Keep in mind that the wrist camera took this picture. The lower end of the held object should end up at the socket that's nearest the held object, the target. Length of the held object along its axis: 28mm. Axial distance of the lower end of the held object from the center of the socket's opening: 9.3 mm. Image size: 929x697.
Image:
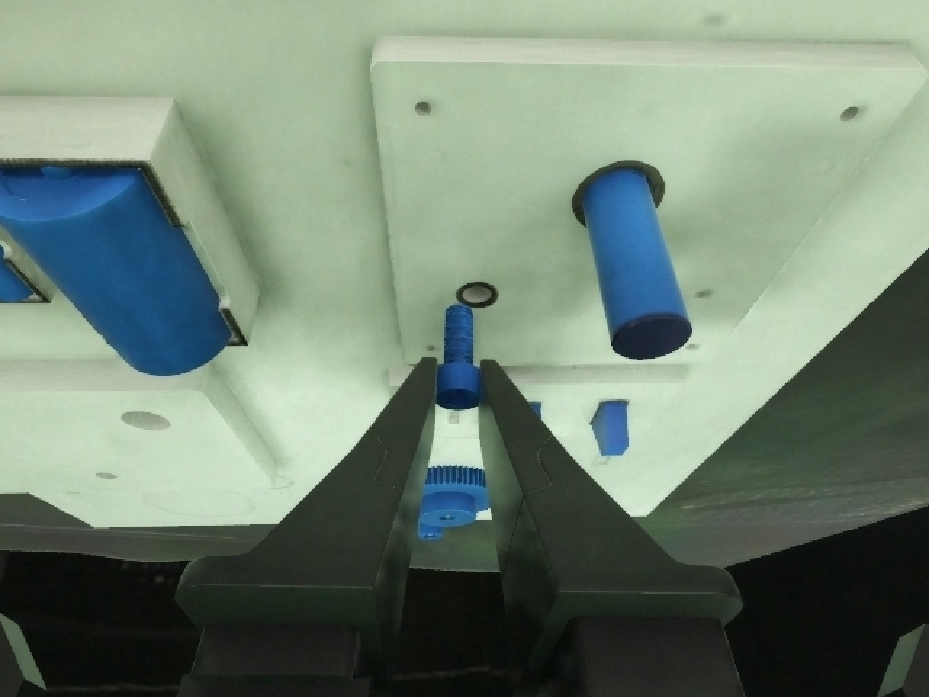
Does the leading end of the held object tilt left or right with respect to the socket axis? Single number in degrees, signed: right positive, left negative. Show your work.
Leading end at (459, 312)
20 mm back along its center line: (458, 373)
If it were straight, that would be at (461, 374)
The difference has a component of 2.7 px left
At about 3.81 px/mm, that's 2.7 / 3.81 = 0.7 mm
Its back end leans asin(0.7 / 20) = 2° that way, so its leading end points right
So: 2
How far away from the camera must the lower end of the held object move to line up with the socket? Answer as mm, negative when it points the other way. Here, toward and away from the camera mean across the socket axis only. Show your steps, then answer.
Leading end at (459, 312), socket at (477, 295)
Gap along the axis ≈ 9.3 mm
Pushed straight in, it lands at (458, 287)
Its miss has a component of 9.4 px closer to the camera
Scale that way ≈ 2.14 px/mm
Offset = 9.4 / 2.14 = 4.4 mm
So: 4.4
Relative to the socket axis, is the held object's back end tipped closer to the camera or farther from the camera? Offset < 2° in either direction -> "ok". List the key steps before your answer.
If it were straight, the held object would be seen about 53° from end-on
It's seen about 53° from end-on
Its back end leans 53 - 53 = 0°
So: ok
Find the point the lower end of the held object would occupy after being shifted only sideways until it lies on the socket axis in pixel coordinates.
(478, 321)
